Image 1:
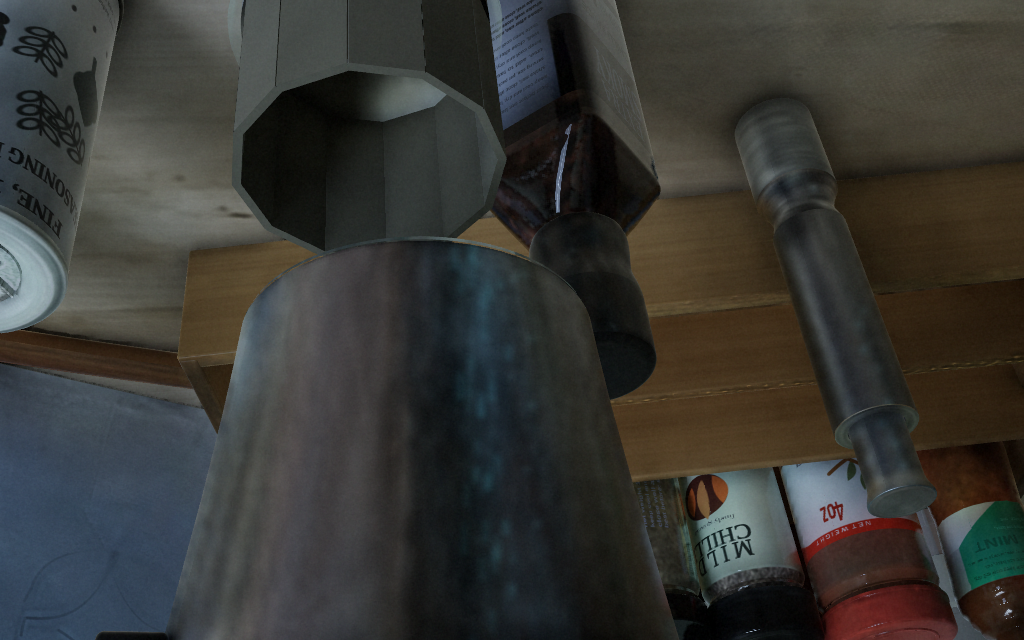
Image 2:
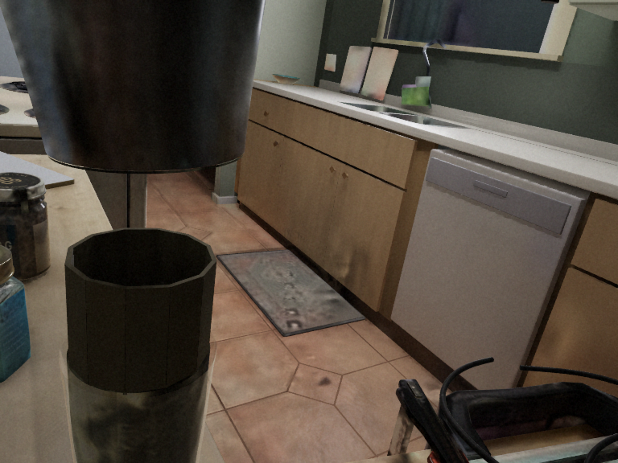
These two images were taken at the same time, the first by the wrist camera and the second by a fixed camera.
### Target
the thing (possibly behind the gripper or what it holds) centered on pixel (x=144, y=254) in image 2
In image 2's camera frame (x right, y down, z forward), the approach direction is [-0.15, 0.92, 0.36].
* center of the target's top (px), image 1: x=369, y=171
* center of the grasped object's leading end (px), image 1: x=418, y=342
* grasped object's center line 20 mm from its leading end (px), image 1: x=419, y=474
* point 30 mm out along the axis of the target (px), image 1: x=372, y=323
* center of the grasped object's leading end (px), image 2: x=151, y=150
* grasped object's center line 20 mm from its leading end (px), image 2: x=146, y=70
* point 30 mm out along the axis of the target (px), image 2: x=146, y=156
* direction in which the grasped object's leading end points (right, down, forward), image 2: [-0.06, 0.93, 0.37]
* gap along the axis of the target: 33.2 mm
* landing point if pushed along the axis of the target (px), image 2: x=148, y=263
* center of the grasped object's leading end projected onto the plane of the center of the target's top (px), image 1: x=409, y=172
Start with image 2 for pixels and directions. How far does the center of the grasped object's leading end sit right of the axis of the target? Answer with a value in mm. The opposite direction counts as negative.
1.1
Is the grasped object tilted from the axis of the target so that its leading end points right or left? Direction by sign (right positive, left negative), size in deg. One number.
5
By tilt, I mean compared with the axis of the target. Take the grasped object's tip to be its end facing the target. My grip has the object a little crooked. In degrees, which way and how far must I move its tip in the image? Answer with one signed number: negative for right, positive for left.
5°
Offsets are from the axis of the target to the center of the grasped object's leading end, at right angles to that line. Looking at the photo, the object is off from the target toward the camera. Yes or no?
Yes
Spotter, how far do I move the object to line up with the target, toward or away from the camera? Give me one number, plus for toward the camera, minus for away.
-6.1 mm
